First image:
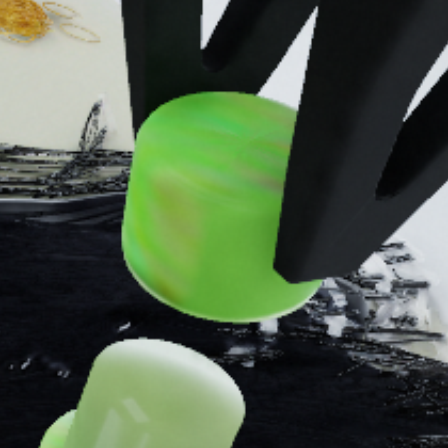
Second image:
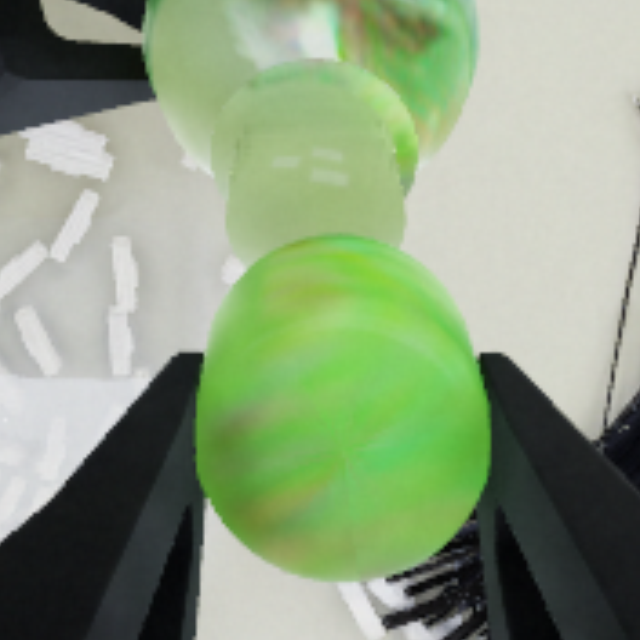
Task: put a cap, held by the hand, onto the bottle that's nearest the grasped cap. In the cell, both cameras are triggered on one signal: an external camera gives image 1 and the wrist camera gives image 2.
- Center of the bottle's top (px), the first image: (170, 387)
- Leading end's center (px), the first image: (224, 252)
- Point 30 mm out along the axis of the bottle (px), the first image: (238, 221)
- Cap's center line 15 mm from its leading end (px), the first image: (240, 167)
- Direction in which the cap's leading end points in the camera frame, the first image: [-0.17, 0.79, 0.58]
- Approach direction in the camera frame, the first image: [-0.36, 0.84, 0.40]
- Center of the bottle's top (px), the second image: (315, 222)
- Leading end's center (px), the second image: (338, 357)
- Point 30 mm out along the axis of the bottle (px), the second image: (316, 382)
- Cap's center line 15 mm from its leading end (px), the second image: (341, 425)
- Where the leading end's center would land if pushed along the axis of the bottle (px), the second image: (334, 240)
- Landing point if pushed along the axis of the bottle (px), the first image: (174, 373)

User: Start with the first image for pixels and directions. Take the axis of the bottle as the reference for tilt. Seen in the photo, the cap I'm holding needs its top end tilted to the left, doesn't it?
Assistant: No

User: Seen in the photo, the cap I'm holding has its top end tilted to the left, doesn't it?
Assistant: Yes

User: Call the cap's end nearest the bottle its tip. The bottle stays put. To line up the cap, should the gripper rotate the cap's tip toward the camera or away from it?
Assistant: Rotate the tip 12.2° toward the camera.

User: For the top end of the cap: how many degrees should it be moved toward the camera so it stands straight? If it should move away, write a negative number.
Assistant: -12.2°

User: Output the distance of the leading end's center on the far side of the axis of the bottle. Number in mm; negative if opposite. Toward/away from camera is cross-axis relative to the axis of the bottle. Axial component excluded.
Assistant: 4

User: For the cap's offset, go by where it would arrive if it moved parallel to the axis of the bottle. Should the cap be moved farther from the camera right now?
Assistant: No
